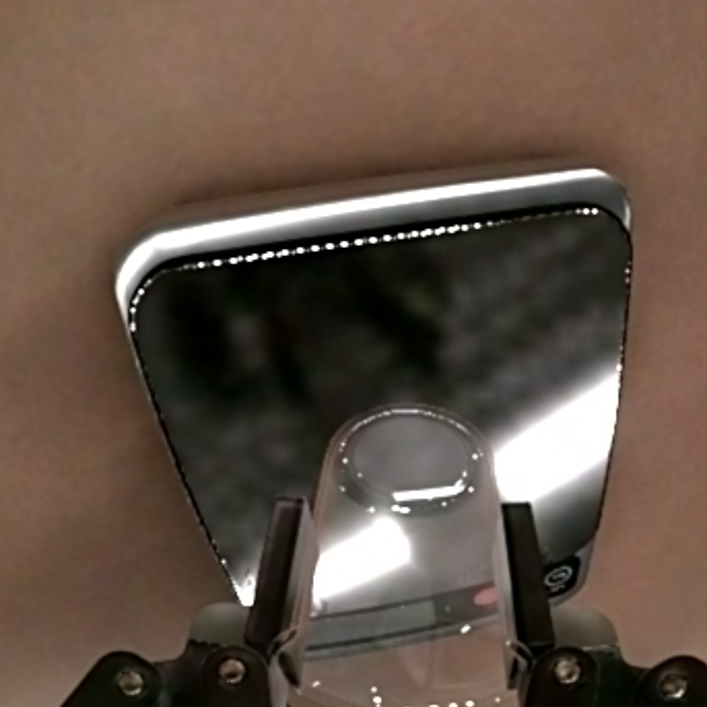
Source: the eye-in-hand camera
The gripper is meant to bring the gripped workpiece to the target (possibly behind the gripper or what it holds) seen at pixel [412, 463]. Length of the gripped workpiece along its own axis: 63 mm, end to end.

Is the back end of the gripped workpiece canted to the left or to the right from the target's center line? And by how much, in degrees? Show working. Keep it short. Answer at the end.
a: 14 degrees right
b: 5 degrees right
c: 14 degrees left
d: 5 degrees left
Leading end at (410,459)
50 mm back along its center line: (402,626)
If it were straight, that would be at (462,612)
The difference has a component of 61.5 px to the left
At about 5.02 px/mm, that's 61.5 / 5.02 = 12.3 mm
Its back end leans asin(12.3 / 50) = 14° that way, so its leading end points to the right
=> c

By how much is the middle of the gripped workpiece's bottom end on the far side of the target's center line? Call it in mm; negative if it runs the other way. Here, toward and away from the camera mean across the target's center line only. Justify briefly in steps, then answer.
Leading end at (410,459), target at (412,463)
Gap along the axis ≈ 15.8 mm
Pushed straight on, it lands at (399,424)
Its miss has a component of 41.2 px nearer to the camera
Scale that way ≈ 2.56 px/mm
Offset = 41.2 / 2.56 = 16.1 mm
=> -16.1
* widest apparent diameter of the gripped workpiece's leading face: 156 px
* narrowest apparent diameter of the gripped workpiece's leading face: 108 px
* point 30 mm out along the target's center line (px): (436,534)
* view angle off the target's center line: 43 degrees
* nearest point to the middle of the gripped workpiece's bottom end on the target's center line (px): (424,498)
